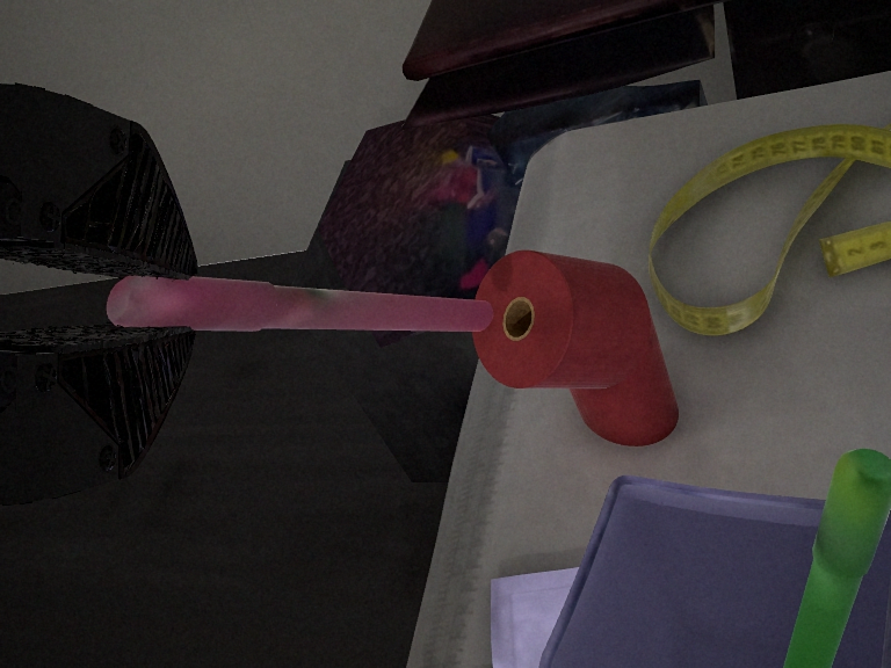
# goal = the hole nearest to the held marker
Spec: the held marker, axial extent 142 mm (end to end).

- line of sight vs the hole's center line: 44 degrees
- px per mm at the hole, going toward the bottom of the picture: 2.7
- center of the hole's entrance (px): [518, 318]
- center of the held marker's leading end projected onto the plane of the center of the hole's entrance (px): [514, 318]
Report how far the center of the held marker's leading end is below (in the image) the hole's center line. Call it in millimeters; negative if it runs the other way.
0
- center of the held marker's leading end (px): [485, 315]
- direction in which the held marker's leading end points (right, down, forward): [0.60, 0.01, 0.80]
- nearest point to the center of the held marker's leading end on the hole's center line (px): [489, 316]
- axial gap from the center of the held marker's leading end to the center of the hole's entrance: 15 mm
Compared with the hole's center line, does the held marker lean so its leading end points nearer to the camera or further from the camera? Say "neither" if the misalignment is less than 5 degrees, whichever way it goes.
further
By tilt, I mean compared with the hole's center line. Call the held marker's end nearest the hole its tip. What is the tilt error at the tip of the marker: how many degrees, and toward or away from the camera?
12° away from the camera
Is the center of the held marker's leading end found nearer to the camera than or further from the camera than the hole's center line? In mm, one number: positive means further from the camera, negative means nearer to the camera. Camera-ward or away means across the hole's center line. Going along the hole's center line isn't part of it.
2
